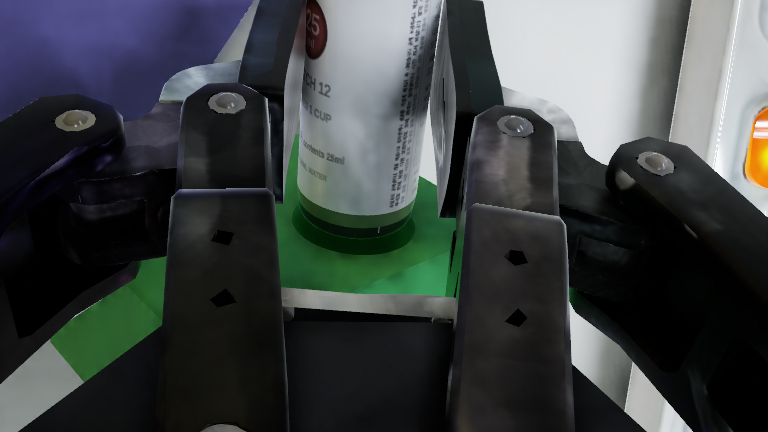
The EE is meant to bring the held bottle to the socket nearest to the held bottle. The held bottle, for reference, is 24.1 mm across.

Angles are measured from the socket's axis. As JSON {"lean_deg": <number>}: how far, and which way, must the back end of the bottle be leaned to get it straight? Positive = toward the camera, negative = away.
{"lean_deg": -2}
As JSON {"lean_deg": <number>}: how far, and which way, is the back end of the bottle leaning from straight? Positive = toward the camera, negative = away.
{"lean_deg": 2}
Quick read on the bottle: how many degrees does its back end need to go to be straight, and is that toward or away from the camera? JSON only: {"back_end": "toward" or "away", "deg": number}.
{"back_end": "away", "deg": 2}
